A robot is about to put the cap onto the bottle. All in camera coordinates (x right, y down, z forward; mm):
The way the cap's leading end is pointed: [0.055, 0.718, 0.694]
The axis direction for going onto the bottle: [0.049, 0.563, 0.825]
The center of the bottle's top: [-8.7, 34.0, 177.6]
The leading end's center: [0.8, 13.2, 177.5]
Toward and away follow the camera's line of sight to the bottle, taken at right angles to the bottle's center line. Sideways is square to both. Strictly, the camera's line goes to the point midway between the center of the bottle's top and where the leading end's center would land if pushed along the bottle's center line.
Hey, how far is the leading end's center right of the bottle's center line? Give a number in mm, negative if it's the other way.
12

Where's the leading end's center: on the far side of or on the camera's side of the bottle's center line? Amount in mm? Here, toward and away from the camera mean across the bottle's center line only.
Far side, 15 mm

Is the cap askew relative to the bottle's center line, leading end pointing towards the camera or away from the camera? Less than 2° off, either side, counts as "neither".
Towards
